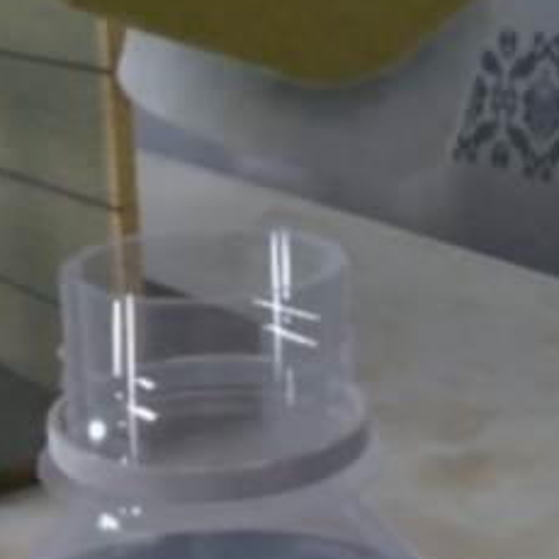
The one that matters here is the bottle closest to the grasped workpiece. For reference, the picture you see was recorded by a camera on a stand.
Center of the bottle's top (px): (201, 261)
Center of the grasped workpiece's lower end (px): (285, 113)
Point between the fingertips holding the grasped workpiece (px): (393, 19)
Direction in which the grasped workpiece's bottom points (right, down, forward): [-0.20, 0.80, 0.56]
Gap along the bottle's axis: 11 mm
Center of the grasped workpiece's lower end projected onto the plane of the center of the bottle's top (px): (286, 239)
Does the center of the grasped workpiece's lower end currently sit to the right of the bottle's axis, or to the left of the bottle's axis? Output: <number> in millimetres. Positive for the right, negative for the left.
+8
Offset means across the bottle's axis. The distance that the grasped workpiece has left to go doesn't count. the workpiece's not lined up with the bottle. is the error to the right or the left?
to the right
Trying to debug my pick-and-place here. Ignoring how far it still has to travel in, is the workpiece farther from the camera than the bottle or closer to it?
Farther
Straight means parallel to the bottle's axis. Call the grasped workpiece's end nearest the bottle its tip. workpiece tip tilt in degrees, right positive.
-16
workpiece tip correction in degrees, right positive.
16
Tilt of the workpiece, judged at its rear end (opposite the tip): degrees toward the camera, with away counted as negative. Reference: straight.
6°
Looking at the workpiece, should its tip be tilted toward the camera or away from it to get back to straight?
toward
